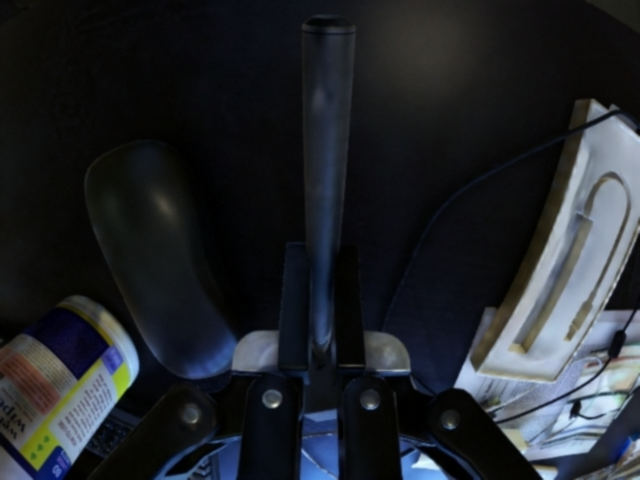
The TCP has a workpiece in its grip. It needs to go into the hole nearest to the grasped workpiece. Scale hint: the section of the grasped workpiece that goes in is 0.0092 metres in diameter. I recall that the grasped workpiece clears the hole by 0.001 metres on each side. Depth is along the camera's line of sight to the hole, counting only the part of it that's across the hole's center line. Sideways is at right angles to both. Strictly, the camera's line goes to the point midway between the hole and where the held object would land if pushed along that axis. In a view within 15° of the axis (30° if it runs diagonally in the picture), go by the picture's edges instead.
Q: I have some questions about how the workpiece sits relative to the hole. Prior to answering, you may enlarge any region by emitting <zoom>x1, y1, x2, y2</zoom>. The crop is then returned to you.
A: <zoom>260, 300, 360, 400</zoom>
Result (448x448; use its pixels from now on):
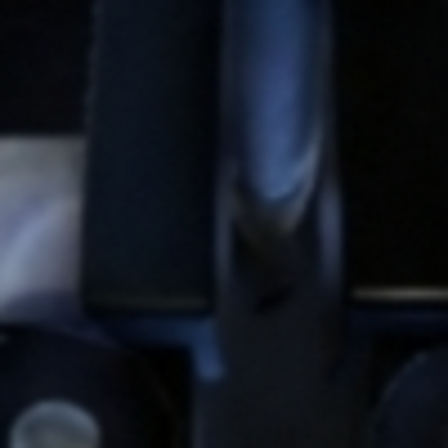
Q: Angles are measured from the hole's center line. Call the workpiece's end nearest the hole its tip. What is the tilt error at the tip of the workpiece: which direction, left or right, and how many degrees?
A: Left, 11°
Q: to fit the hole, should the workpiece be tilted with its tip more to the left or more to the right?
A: right
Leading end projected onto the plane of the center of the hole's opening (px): [270, 242]
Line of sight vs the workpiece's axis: 22°
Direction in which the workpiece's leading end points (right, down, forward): [-0.01, 0.68, 0.74]
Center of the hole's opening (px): [249, 265]
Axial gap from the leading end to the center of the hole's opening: 2.8 mm
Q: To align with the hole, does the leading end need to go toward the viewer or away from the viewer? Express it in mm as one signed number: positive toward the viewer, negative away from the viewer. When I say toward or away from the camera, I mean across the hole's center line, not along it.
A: 1.1
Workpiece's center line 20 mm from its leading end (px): [269, 156]
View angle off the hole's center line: 18°
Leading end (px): [266, 235]
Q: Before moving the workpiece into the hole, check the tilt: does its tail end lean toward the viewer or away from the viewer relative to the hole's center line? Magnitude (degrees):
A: 0°
